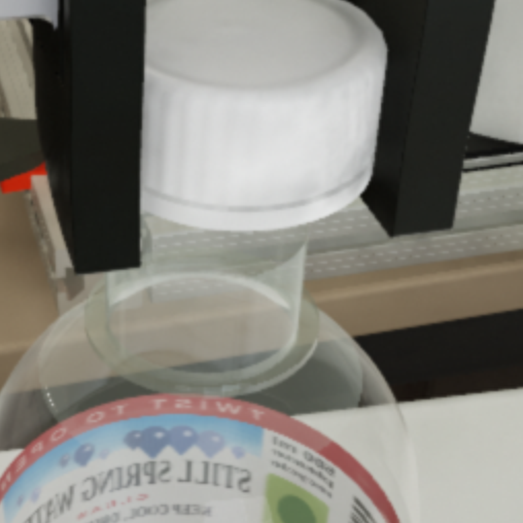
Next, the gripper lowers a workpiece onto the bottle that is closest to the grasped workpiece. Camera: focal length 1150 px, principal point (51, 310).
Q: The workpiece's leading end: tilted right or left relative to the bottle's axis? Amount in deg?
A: 1° left
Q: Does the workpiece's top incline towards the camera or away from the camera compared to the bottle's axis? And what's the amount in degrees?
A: 0°
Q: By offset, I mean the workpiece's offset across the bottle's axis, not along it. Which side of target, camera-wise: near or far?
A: Near.
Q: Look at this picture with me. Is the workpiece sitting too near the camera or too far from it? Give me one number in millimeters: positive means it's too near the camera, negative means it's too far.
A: +6.8 mm
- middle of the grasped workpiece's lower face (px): (236, 157)
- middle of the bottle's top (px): (200, 311)
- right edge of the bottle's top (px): (320, 317)
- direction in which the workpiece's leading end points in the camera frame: [0.04, 0.78, 0.62]
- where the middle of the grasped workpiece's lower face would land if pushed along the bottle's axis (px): (224, 346)
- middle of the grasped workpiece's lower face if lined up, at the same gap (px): (209, 126)
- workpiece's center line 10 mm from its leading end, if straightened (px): (241, 72)
